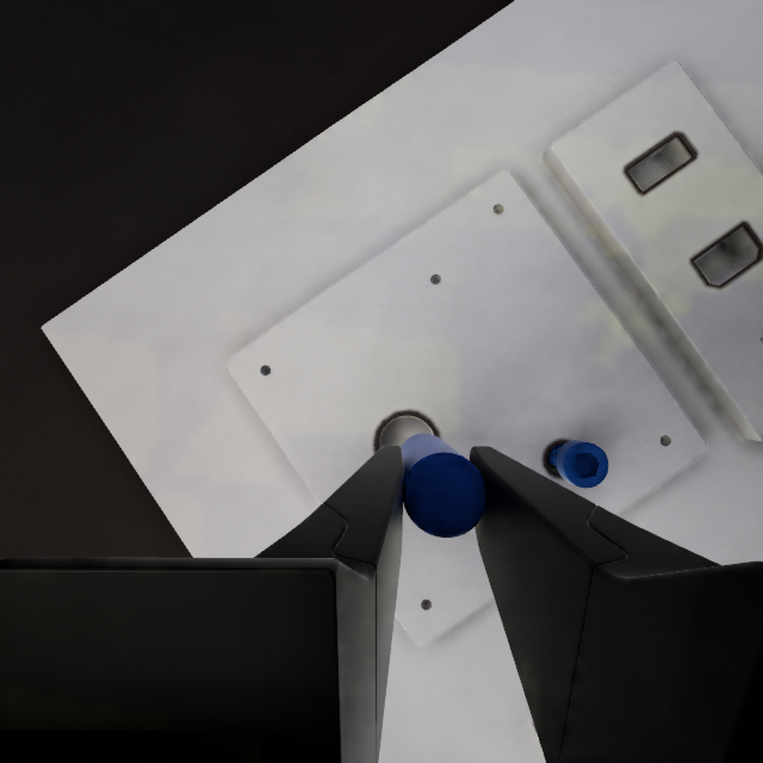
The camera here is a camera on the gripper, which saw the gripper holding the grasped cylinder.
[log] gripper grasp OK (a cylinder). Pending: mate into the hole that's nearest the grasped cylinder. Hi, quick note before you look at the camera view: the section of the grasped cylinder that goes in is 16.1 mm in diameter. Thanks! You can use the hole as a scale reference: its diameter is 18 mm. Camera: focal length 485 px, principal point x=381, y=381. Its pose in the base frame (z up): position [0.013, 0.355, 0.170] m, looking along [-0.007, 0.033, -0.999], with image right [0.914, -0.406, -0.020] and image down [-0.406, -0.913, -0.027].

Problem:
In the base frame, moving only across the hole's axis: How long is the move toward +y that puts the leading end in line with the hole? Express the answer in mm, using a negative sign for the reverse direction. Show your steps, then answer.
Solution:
Move to the right ≈ -4.5 mm, along [0.91, -0.41, 0.00]
Move toward the bottom of the picture ≈ -3.3 mm, along [-0.41, -0.91, 0.00]
y: -4.5 × -0.41 + -3.3 × -0.91 = 4.8 mm
Answer: 4.8
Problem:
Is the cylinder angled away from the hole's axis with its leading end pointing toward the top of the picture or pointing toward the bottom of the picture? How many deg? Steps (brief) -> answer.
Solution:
Leading end at x=424, y=461
30 mm back along its center line: x=435, y=478
If it were straight, that would be at x=433, y=479
The difference has a component of 1.1 px toward the top of the picture
At about 4.5 px/mm, that's 1.1 / 4.5 = 0.2 mm
Its rear end leans asin(0.2 / 30) = 0° that way
Answer: 0°
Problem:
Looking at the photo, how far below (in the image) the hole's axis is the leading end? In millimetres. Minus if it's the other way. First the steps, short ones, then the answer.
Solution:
Leading end at x=424, y=461, hole at x=407, y=444
Gap along the axis ≈ 15.4 mm
Pushed straight in, it lands at x=421, y=454
Its miss has a component of 10.5 px toward the bottom of the picture
Scale that way ≈ 3.16 px/mm
Offset = 10.5 / 3.16 = 3.3 mm
Answer: 3.3
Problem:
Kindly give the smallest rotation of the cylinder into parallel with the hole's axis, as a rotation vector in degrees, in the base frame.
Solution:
[0, -1, 0]
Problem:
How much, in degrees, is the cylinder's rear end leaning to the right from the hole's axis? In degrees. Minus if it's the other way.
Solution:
1
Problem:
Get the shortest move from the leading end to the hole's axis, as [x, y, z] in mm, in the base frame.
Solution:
[-2.8, 4.8, 0.0]
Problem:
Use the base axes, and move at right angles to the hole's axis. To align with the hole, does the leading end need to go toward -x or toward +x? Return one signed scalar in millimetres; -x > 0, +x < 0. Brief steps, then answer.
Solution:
Move to the right ≈ -4.5 mm, along [0.91, -0.41, 0.00]
Move toward the bottom of the picture ≈ -3.3 mm, along [-0.41, -0.91, 0.00]
x: -4.5 × 0.91 + -3.3 × -0.41 = -2.7 mm
Answer: 2.7
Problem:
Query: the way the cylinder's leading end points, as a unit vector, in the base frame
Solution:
[-0.01, 0.00, -1.00]
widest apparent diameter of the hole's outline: 57 px
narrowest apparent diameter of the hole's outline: 56 px
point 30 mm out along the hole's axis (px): x=410, y=455
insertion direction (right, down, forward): [0.02, 0.03, 1.00]
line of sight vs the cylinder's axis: 9°
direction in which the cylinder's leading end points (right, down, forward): [0.01, 0.04, 1.00]
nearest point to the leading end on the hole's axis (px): x=408, y=449
